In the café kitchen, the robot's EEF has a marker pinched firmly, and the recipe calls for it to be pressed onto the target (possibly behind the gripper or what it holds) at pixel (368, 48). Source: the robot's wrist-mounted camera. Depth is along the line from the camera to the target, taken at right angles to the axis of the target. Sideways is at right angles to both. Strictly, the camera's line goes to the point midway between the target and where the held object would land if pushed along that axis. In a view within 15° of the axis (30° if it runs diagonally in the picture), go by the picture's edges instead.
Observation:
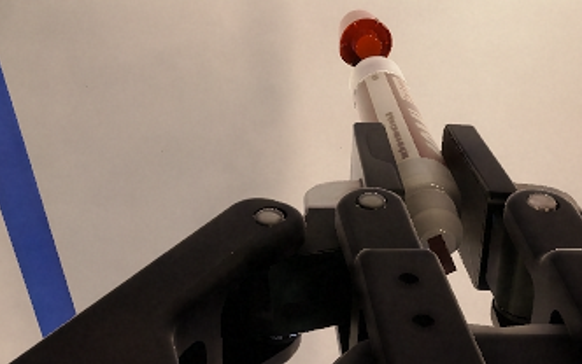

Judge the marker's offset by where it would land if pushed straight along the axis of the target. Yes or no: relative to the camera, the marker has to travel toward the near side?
Yes

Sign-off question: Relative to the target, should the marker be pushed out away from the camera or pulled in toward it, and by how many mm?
In toward the camera, 9.0 mm
